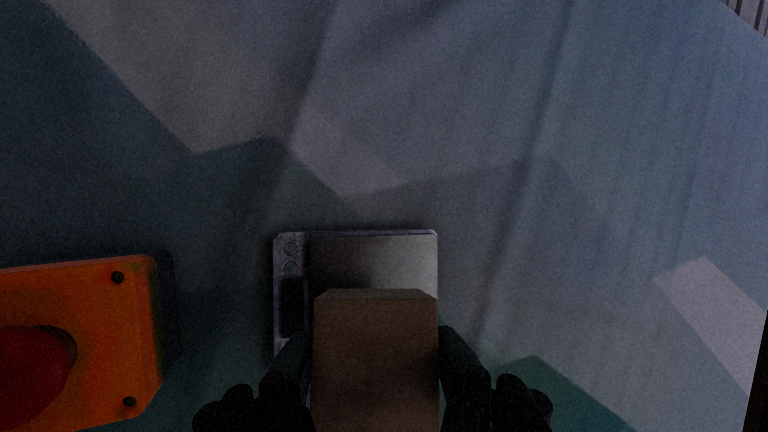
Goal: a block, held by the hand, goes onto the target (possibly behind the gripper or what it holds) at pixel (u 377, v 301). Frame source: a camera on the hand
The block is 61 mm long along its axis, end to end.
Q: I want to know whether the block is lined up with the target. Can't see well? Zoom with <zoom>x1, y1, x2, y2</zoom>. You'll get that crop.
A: <zoom>220, 92, 560, 432</zoom>
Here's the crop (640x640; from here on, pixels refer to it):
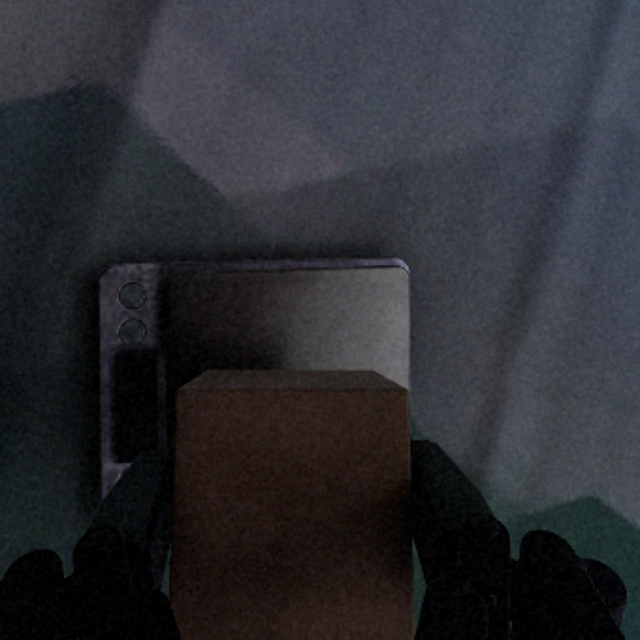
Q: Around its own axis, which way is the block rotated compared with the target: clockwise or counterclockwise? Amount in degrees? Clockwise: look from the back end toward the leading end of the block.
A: Clockwise, 2°
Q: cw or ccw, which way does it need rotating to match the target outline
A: ccw
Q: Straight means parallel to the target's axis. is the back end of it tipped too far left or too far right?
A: left
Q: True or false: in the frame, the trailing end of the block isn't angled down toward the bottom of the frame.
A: True
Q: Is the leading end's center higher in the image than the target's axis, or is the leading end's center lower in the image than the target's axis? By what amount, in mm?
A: Lower, 13.0 mm
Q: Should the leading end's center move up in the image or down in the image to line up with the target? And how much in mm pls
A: Up, 13.0 mm
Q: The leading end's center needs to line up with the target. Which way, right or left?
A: Right
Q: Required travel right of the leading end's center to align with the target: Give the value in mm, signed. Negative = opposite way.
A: +11.2
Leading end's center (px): (290, 459)
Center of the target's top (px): (296, 394)
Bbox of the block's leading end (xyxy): [201, 369, 377, 553]
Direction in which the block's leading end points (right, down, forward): [-0.04, 0.14, 0.99]
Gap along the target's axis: 30.6 mm
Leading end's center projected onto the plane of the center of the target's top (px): (269, 430)
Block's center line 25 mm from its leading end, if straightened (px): (313, 489)
